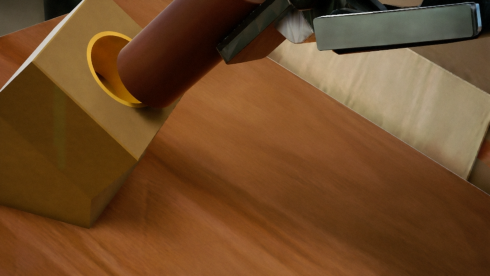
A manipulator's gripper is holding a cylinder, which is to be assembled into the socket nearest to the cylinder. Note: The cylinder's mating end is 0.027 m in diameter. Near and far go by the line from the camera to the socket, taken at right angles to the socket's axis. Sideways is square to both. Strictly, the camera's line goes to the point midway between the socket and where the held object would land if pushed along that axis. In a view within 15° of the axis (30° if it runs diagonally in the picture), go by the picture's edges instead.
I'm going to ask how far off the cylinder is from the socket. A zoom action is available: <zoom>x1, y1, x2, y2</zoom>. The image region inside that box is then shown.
<zoom>30, 0, 260, 230</zoom>
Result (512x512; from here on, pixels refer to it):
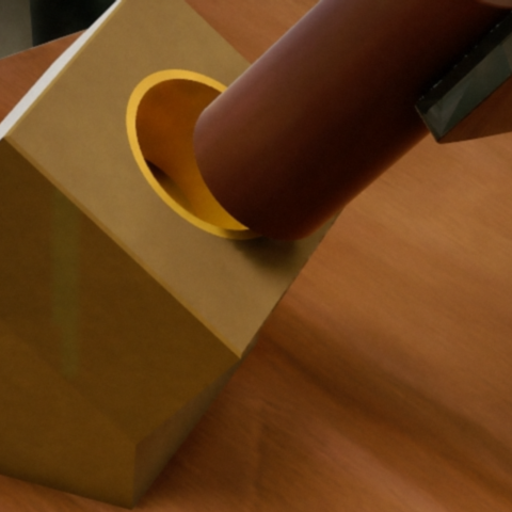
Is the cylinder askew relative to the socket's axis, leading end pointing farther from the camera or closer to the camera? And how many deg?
Farther, 1 degree
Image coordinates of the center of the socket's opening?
(209, 153)
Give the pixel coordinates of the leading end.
(261, 169)
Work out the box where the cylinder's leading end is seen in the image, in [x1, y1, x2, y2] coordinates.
[192, 98, 328, 241]
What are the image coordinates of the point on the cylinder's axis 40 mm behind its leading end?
(406, 40)
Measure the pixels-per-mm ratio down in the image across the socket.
6.1
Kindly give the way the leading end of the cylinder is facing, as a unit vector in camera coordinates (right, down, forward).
[-0.61, 0.48, 0.64]
